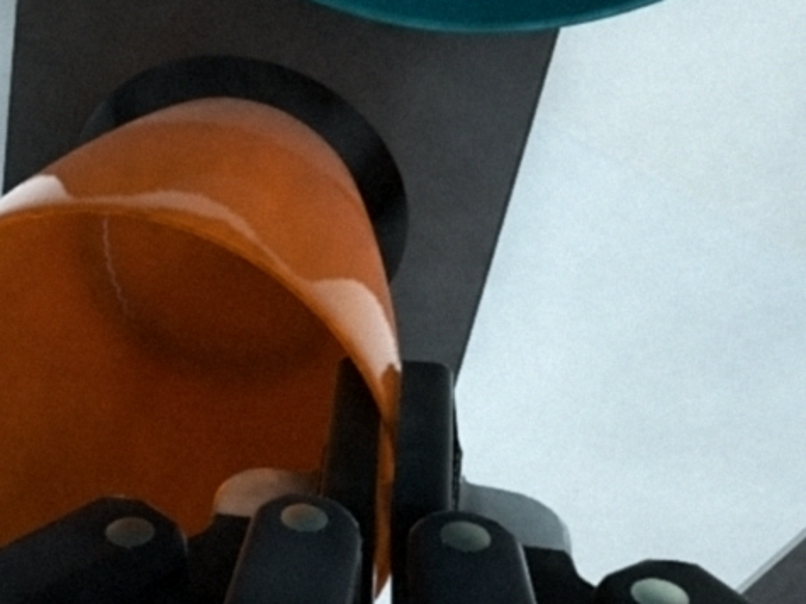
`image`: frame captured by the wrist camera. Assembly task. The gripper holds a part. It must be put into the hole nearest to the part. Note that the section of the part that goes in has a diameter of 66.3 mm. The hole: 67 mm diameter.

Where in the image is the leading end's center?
[232, 220]
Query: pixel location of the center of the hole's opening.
[233, 208]
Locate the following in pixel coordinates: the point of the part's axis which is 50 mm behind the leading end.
[168, 354]
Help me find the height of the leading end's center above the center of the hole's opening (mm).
4.1 mm
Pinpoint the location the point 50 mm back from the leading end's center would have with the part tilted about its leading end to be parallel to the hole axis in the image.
[176, 391]
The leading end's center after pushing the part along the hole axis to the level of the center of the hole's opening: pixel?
[235, 209]
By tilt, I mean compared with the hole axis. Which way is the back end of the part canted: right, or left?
It's canted left.
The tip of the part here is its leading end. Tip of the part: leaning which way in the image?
Right
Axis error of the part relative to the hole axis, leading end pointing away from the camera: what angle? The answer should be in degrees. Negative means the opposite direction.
7.4
